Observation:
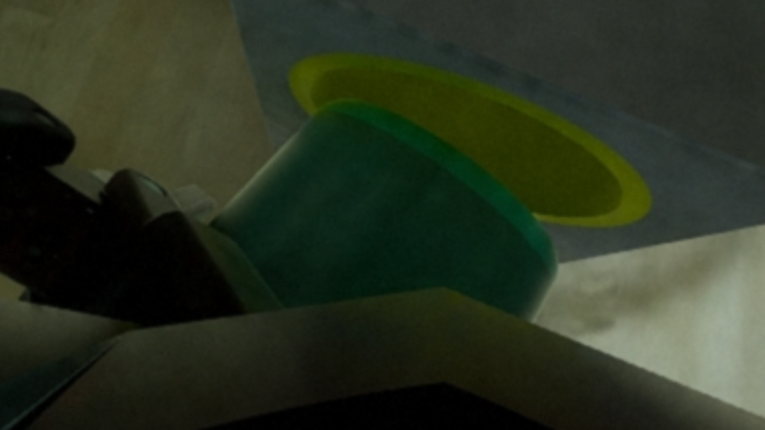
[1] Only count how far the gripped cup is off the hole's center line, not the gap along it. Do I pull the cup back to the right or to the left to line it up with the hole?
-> right
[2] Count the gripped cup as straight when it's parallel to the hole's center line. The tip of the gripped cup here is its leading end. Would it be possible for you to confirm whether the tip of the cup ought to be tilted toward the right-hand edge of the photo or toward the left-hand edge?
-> It ought to be tilted toward the left-hand edge.
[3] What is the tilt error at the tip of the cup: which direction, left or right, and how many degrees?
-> Right, 14°
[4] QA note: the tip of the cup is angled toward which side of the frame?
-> Right
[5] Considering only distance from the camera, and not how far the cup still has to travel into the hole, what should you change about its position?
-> Move it closer to the camera
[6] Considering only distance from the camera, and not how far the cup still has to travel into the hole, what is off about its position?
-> It is too far from the camera
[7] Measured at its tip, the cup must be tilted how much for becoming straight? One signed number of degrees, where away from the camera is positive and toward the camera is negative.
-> -2°
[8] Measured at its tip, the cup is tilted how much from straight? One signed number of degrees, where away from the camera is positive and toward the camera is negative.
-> +2°
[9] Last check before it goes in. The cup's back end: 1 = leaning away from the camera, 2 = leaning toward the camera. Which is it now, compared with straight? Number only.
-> 2
